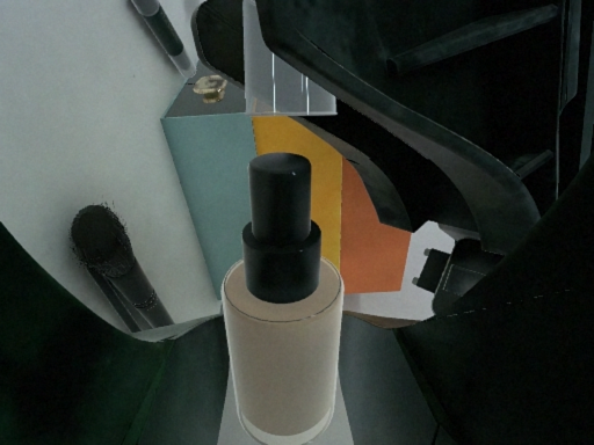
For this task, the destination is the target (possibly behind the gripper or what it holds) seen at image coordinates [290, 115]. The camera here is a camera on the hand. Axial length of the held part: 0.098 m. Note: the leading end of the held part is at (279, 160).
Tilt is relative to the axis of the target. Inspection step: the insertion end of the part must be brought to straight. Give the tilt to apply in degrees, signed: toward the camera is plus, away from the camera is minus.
-14°
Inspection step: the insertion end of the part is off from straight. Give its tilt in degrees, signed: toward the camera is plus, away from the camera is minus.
14°
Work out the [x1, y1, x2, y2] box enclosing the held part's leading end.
[247, 150, 311, 172]
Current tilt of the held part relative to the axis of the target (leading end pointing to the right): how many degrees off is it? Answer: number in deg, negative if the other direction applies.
0
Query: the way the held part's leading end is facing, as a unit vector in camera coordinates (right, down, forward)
[0.00, -0.87, -0.49]
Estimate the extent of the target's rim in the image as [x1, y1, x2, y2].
[247, 114, 334, 115]
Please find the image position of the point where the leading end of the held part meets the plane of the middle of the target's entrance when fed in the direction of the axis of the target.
(278, 115)
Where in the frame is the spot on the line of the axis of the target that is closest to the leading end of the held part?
(291, 160)
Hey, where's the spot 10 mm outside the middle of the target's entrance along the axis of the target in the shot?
(291, 156)
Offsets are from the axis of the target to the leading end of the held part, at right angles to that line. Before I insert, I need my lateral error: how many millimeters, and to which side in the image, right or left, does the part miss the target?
3 mm, left
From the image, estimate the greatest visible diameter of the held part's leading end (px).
64
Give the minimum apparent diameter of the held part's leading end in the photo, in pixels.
22
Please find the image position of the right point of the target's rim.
(334, 114)
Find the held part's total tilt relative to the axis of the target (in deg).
14
